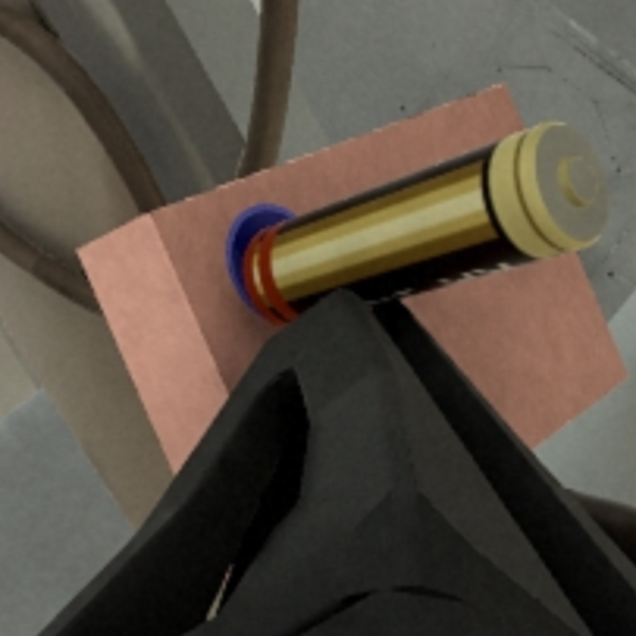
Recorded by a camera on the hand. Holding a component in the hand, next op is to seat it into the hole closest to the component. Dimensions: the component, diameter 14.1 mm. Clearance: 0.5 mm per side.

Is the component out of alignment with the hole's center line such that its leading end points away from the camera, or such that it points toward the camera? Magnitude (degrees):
toward, 1.9°

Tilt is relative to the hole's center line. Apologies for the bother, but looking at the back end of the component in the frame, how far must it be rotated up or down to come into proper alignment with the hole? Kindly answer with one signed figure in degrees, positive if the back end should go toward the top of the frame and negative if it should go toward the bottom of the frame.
+2.2°

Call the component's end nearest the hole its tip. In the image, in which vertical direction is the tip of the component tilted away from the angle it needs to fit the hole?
Up

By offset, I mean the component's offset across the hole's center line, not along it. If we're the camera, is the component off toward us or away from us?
toward us

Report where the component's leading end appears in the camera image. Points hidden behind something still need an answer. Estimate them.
(279, 278)

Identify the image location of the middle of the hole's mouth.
(276, 263)

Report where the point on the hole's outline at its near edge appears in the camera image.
(236, 278)

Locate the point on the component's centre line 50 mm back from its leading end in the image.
(582, 179)

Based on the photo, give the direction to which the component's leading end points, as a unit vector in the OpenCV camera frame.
[-0.67, 0.22, 0.71]

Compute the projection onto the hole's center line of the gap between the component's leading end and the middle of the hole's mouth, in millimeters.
3.2 mm

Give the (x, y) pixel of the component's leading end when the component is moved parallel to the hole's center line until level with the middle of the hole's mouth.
(265, 284)

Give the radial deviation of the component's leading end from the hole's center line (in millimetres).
3.9 mm
